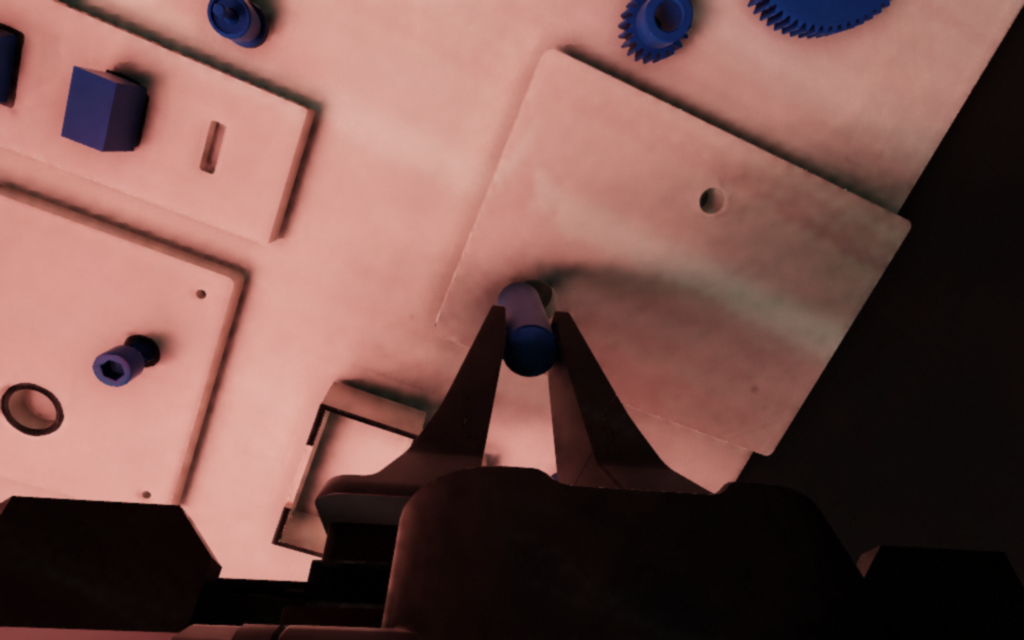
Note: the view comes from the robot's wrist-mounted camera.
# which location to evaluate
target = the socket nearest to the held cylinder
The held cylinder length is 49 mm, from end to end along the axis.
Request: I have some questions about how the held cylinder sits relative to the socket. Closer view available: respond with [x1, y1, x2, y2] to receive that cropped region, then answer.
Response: [460, 240, 590, 370]
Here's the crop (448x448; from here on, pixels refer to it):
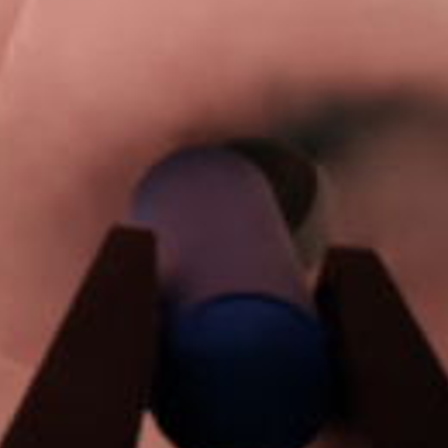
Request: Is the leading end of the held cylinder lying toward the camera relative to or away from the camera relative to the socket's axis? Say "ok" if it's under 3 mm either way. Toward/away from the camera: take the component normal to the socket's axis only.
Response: ok
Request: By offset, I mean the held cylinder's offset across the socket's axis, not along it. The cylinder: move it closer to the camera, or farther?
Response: Farther
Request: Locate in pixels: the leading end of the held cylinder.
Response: [202, 216]
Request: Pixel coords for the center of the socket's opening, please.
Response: [255, 215]
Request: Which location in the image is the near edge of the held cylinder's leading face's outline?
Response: [178, 148]
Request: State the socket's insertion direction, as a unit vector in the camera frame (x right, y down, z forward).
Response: [-0.07, -0.30, 0.95]
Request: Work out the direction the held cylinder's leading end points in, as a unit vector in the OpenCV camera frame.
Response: [-0.06, -0.31, 0.95]
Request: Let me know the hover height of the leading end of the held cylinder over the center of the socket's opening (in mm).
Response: 1 mm
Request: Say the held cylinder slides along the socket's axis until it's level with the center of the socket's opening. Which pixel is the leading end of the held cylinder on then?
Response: [201, 212]
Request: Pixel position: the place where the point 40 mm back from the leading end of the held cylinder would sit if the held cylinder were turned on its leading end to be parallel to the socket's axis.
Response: [239, 343]
